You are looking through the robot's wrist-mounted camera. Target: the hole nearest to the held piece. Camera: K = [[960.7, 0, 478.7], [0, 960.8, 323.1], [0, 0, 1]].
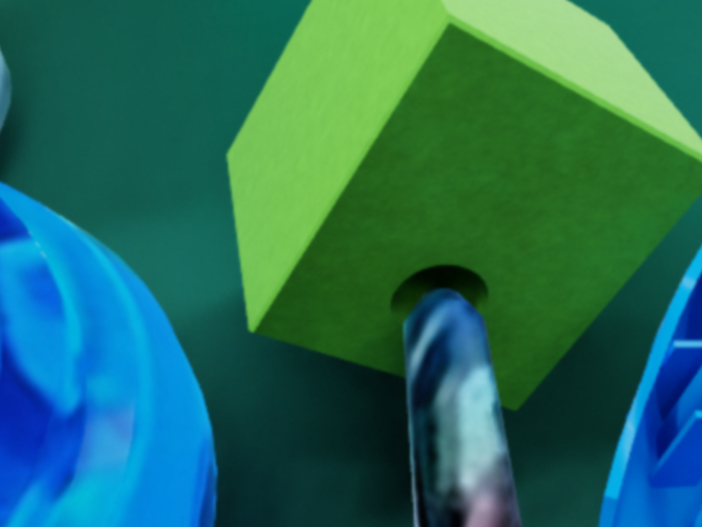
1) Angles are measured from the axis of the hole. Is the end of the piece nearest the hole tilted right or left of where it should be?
right
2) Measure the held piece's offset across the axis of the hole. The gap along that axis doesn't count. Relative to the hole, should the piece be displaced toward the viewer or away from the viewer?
Away from the viewer
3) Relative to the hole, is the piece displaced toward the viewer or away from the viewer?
Toward the viewer
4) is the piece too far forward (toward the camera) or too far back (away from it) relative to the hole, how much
too far forward, 1.9 mm
